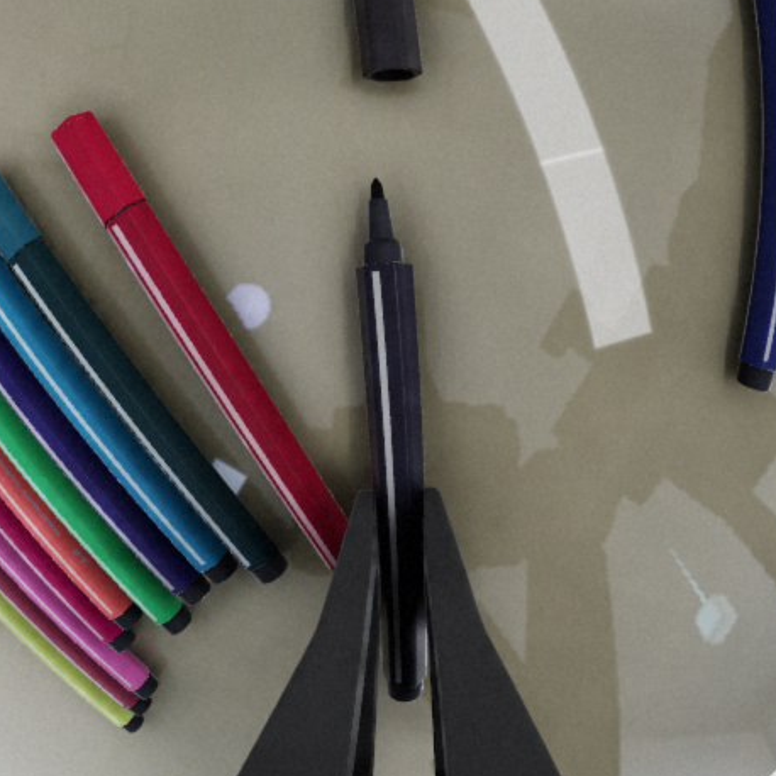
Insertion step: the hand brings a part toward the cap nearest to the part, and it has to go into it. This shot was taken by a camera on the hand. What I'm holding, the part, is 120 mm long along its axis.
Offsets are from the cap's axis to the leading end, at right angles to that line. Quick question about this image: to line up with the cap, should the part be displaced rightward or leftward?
It should be displaced rightward.
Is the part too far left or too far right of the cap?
left
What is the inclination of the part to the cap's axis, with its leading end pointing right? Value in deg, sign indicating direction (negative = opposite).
-0.9
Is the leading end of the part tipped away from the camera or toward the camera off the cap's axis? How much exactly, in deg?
Away, 7.6°
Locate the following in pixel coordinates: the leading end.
(375, 177)
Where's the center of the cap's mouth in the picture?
(392, 75)
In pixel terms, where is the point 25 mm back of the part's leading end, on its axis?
(386, 302)
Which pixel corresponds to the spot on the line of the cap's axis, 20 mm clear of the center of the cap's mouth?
(401, 170)
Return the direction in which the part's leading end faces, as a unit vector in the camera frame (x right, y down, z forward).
[-0.09, -0.93, -0.34]
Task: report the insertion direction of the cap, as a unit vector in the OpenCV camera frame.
[-0.09, -0.88, -0.46]
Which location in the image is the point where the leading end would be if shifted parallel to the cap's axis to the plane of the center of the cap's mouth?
(365, 76)
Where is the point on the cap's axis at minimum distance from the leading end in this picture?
(402, 176)
